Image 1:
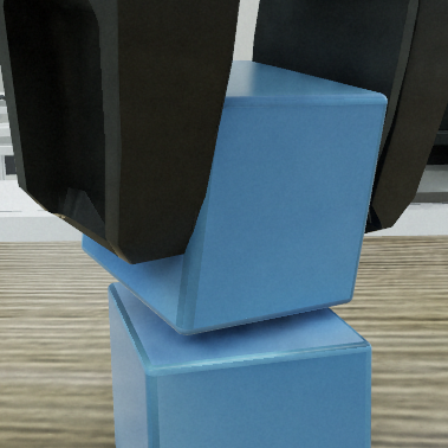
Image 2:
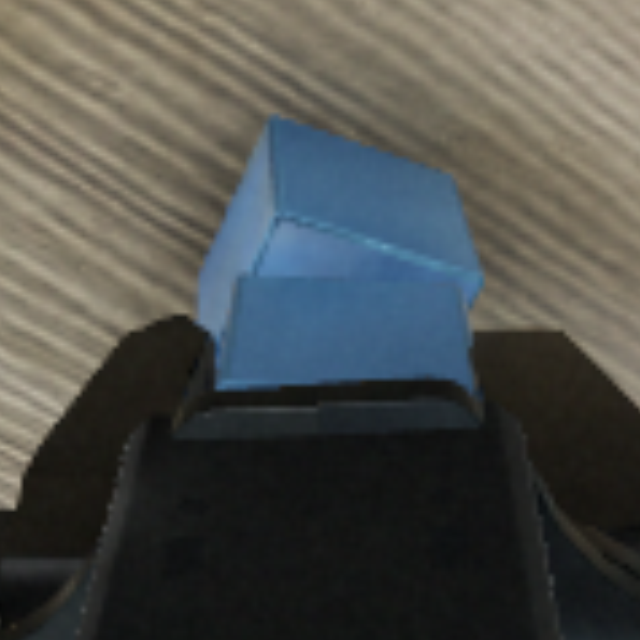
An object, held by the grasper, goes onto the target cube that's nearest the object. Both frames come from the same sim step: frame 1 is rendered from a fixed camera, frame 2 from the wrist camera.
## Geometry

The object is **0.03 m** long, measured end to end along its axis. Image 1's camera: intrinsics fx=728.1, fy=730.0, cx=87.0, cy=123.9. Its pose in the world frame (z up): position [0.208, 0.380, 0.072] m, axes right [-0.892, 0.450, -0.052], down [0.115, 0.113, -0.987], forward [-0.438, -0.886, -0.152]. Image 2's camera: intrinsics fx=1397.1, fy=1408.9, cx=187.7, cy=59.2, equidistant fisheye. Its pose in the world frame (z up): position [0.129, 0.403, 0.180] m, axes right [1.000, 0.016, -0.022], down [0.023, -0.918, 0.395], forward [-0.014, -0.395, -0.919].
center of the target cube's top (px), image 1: (225, 308)
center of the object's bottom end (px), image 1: (209, 276)
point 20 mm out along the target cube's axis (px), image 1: (221, 172)
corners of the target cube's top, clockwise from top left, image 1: (105, 281), (283, 263), (378, 343), (144, 370)
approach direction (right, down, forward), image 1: [0.05, 0.99, 0.15]
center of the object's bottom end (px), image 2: (343, 375)
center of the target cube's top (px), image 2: (338, 339)
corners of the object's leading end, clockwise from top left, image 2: (233, 270), (465, 280), (445, 473), (227, 462)
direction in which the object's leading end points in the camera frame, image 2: [0.10, -0.27, 0.96]
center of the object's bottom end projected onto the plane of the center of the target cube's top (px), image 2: (340, 357)
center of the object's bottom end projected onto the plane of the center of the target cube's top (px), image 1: (210, 303)

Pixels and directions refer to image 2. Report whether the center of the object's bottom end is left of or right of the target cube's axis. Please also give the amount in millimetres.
0.0 mm

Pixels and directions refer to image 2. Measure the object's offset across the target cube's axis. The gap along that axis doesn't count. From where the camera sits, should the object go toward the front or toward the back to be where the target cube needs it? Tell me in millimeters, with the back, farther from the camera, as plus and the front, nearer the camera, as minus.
-2.9 mm

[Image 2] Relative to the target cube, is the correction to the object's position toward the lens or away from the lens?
Toward the lens

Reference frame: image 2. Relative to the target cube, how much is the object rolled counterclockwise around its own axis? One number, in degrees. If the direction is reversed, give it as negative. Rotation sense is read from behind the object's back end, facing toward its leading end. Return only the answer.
20

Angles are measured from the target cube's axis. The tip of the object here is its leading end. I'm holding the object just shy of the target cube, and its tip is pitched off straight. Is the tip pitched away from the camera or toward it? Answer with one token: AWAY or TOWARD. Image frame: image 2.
AWAY

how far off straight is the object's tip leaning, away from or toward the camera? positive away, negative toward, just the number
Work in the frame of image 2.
+8°

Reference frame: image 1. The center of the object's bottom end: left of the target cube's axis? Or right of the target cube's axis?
left

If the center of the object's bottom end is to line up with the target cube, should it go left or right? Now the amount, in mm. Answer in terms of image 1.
right, 2.1 mm

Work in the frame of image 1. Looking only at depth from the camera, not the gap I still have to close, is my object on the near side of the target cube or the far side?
It's on the far side.
